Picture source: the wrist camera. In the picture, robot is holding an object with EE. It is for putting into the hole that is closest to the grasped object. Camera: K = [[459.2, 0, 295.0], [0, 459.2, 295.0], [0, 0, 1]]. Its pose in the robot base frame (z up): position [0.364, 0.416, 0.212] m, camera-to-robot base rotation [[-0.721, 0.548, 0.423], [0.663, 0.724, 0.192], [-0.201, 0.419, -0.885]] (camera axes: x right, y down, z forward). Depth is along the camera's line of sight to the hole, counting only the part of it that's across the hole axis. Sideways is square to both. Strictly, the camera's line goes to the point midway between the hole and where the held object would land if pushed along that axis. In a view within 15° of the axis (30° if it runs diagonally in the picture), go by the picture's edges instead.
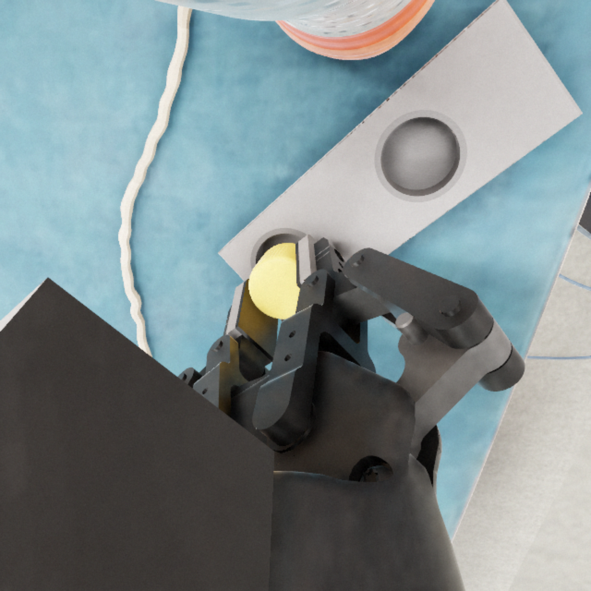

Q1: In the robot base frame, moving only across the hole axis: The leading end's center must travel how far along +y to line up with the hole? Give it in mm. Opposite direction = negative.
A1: -3.5
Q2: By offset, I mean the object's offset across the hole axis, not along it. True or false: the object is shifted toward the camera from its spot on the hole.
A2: False
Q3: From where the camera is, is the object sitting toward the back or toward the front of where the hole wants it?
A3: back
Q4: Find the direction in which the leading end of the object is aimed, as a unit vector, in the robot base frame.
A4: [0.07, 0.03, -1.00]
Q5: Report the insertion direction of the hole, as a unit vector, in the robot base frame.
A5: [0.00, 0.00, -1.00]
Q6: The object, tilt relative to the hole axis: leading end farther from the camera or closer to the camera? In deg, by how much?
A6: Farther, 4°
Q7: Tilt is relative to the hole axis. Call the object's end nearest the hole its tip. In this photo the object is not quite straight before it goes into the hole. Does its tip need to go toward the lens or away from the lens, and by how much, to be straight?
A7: Toward the lens, 4°
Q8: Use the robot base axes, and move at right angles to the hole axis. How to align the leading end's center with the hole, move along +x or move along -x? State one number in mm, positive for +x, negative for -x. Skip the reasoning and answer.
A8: -0.9
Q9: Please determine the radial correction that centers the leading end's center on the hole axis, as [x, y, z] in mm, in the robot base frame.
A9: [-0.9, -3.5, 0.0]
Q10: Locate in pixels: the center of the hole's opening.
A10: x=287, y=264
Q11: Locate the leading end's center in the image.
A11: x=289, y=274
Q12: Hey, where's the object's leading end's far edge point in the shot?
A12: x=274, y=299
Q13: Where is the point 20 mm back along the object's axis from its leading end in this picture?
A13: x=280, y=289
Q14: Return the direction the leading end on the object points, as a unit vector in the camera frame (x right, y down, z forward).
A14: [0.17, -0.36, 0.92]
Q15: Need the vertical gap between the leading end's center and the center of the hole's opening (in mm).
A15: 3.0 mm
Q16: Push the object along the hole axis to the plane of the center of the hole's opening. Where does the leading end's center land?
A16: x=290, y=271
